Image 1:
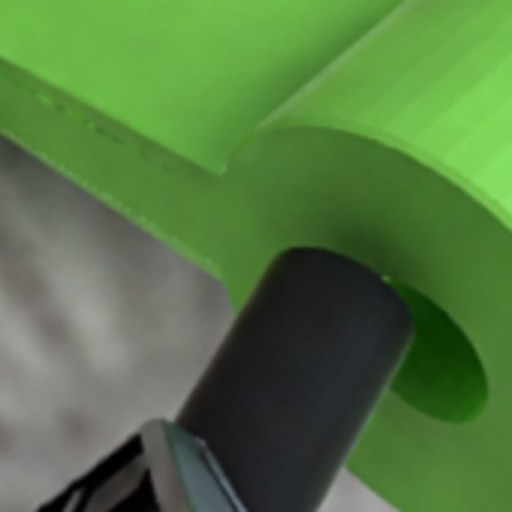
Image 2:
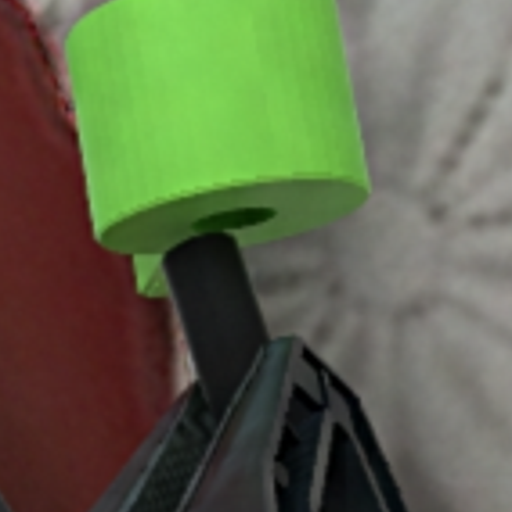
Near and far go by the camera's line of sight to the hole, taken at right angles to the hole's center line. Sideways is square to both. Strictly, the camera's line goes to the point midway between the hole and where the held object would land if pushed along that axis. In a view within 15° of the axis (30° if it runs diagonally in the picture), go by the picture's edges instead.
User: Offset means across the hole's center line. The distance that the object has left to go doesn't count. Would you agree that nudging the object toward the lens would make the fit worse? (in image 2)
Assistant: No

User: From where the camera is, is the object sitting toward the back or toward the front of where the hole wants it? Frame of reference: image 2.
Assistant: back

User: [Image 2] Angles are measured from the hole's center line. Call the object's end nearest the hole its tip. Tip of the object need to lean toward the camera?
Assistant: Yes

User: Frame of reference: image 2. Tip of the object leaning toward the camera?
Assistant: No

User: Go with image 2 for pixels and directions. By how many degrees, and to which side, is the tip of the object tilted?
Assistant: 8° to the left

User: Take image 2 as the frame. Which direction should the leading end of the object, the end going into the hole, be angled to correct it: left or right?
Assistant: right

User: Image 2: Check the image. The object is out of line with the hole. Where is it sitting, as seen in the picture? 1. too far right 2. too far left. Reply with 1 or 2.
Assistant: 2

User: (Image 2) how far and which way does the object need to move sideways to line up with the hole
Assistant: 5 mm right
